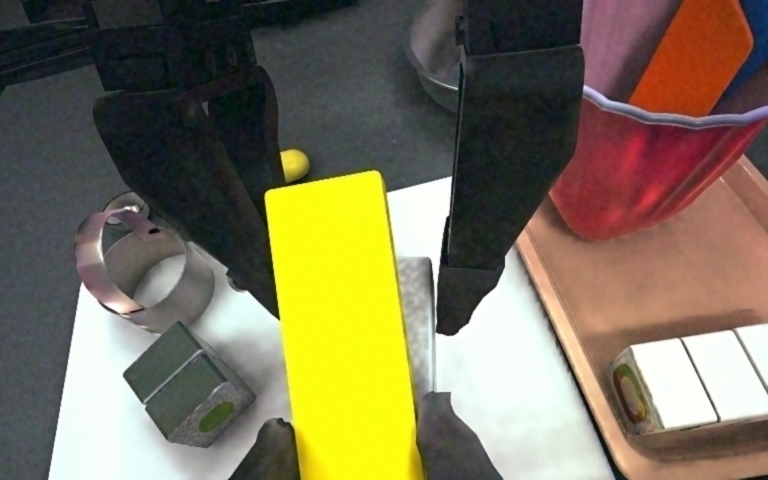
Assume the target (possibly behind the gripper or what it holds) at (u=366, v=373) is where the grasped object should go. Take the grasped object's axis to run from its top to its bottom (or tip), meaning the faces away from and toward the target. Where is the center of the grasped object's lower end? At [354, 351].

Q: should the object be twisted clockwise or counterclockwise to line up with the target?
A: clockwise
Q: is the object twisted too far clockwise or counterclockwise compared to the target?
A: counterclockwise
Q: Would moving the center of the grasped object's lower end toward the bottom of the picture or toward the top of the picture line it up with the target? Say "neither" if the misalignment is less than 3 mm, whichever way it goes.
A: neither
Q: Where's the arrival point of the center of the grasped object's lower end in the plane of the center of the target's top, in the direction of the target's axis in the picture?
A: [369, 373]
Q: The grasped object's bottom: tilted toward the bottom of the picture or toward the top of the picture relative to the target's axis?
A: Up
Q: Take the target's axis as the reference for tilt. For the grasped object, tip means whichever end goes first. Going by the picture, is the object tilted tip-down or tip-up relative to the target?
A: tip-up
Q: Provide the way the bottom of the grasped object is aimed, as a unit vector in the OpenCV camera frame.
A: [0.10, 0.07, 0.99]
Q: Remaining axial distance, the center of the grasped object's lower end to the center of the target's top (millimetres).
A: 20.8 mm
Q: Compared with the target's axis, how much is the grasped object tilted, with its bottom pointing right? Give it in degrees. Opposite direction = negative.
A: -1
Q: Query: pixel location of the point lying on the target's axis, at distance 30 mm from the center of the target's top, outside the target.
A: [341, 338]
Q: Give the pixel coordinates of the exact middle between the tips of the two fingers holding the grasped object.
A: [357, 408]
